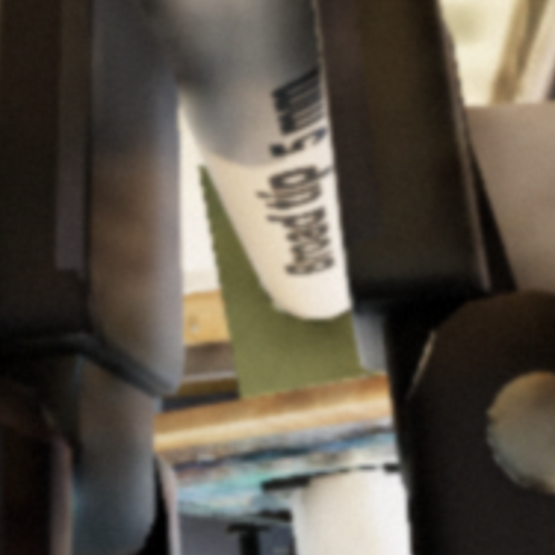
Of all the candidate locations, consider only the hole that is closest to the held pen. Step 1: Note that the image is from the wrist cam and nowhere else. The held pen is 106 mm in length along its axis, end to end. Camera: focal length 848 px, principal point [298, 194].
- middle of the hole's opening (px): [315, 267]
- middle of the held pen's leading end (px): [316, 264]
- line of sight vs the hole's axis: 2 degrees
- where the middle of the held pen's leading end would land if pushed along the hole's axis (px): [316, 263]

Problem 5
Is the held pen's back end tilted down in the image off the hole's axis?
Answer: no

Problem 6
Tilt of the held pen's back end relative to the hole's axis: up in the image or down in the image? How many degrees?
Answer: 20 degrees up

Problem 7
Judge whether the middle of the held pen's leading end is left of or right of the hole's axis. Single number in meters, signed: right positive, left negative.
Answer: 0.000

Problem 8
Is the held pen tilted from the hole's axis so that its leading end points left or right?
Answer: right

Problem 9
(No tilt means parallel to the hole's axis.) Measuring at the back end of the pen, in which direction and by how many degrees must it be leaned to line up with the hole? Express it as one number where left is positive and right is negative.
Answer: -4°
